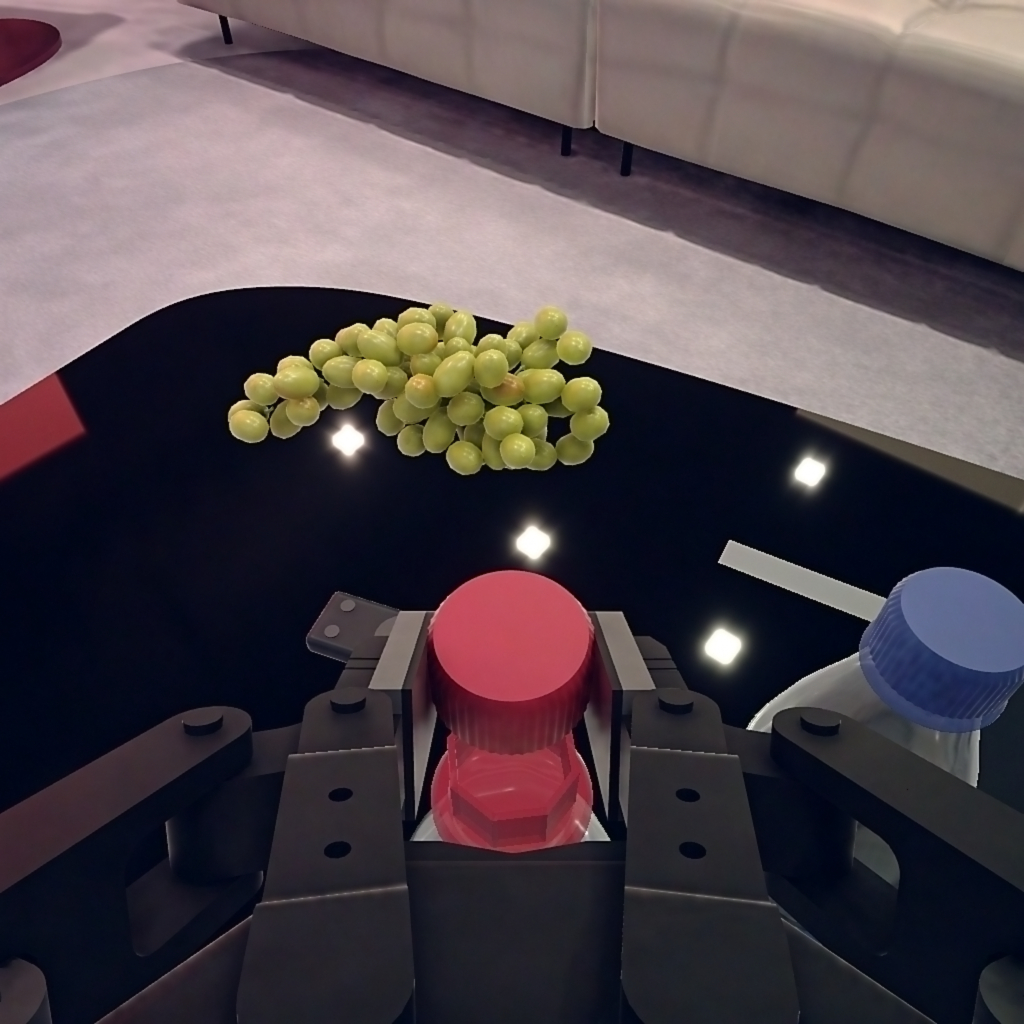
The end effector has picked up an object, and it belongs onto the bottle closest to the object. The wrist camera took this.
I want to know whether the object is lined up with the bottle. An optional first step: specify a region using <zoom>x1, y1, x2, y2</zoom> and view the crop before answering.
<zoom>270, 510, 700, 940</zoom>
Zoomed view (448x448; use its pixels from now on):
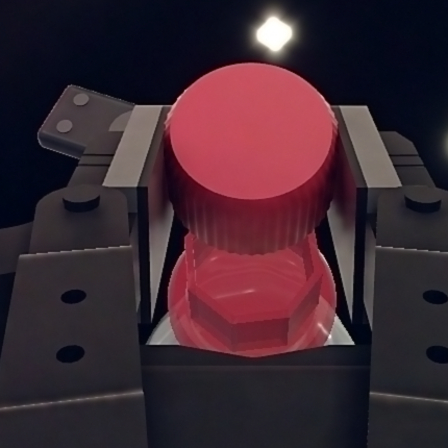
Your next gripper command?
Shift the object 12.5 mm closer to the camera. Then slide it straight on.
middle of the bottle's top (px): [252, 255]
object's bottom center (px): [251, 176]
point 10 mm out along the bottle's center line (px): [252, 227]
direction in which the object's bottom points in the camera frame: [0.00, 0.67, 0.74]
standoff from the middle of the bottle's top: 5.4 mm
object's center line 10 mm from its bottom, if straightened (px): [251, 145]
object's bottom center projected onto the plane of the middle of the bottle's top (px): [250, 192]
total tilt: 1°
